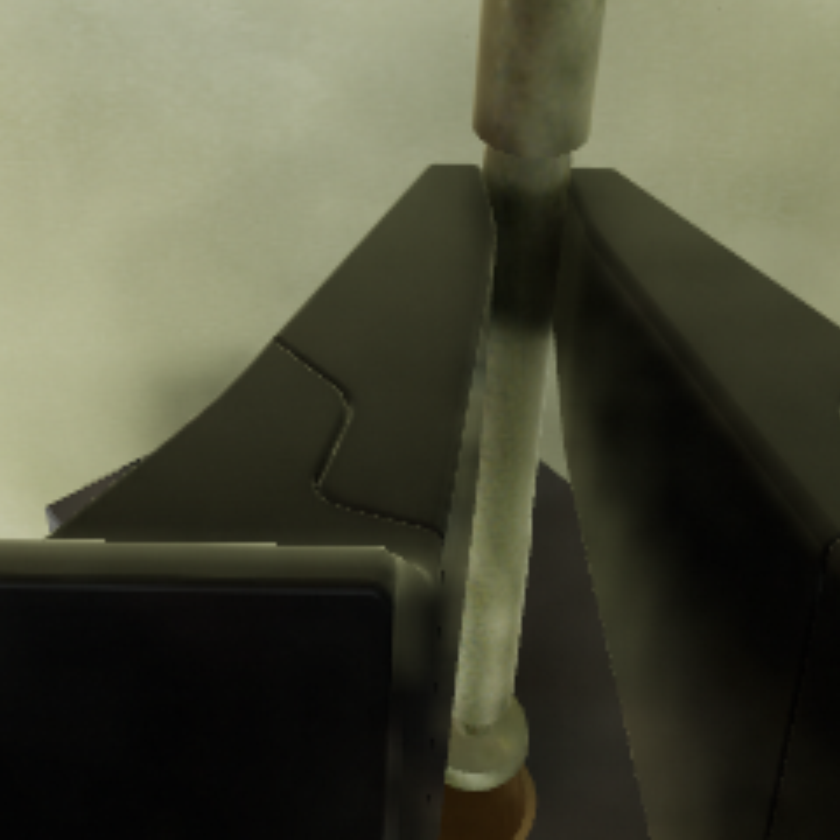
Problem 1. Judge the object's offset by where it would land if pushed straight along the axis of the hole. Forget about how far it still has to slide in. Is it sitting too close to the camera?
No
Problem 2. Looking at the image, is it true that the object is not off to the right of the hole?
No
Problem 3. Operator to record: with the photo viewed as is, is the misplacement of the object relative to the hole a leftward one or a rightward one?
Rightward
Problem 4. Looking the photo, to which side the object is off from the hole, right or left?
Right
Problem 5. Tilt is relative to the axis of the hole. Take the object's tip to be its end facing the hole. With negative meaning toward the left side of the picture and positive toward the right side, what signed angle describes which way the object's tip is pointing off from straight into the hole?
-5°
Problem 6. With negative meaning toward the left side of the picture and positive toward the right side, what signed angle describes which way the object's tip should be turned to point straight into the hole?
+5°
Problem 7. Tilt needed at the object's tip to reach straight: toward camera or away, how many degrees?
Toward, 3°
